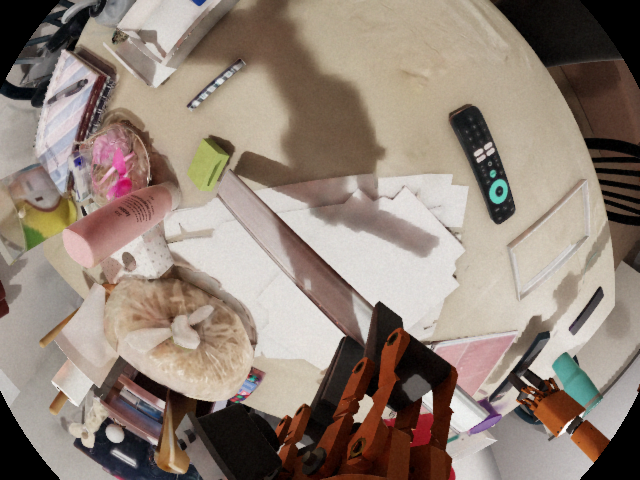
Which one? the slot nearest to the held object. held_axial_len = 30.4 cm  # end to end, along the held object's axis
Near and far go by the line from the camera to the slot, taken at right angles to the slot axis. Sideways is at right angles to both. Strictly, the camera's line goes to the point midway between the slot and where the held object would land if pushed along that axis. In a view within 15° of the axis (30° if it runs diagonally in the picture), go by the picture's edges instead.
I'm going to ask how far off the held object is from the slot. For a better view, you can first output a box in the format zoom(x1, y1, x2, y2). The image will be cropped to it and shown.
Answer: zoom(170, 100, 320, 250)
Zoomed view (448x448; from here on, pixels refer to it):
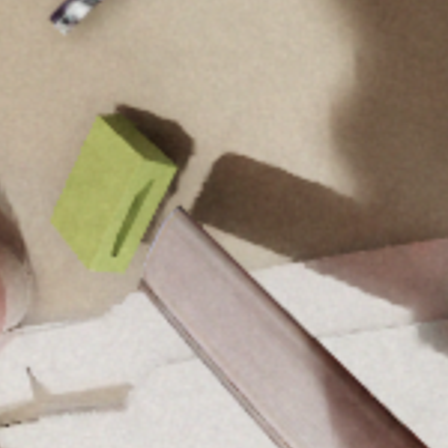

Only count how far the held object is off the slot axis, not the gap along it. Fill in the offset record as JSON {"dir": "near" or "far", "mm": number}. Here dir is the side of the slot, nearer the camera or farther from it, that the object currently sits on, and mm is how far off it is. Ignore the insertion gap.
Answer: {"dir": "near", "mm": 10.0}

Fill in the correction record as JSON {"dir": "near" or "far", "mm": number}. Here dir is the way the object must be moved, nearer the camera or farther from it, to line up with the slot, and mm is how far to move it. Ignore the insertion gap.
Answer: {"dir": "far", "mm": 10.0}

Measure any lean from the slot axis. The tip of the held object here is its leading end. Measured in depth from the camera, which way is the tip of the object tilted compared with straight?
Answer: Away from the camera
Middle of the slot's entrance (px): (130, 218)
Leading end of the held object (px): (156, 245)
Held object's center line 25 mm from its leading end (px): (193, 286)
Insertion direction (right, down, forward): [-0.70, -0.64, 0.30]
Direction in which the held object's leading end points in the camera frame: [-0.69, -0.64, 0.33]
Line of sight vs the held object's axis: 45°
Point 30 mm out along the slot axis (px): (170, 261)
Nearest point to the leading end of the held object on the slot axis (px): (169, 260)
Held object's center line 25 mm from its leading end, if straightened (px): (195, 287)
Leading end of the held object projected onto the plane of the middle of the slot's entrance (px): (117, 203)
